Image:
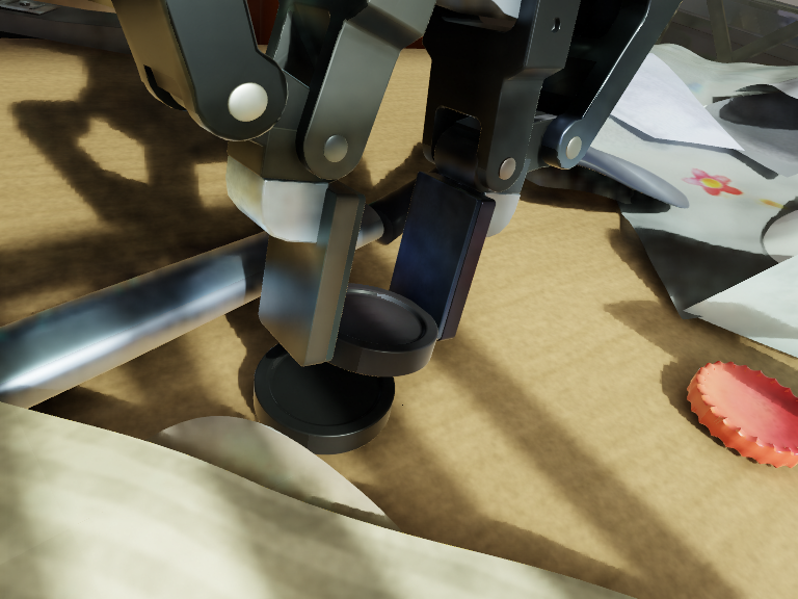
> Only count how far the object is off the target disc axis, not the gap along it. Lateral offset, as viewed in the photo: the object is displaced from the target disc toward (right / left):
Right
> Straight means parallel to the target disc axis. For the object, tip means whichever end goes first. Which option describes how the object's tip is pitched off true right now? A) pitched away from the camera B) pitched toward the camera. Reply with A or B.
B
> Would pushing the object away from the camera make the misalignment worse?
Yes
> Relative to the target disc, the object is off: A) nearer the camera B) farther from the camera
B
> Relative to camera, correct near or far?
Near
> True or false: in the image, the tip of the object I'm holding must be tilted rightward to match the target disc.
True
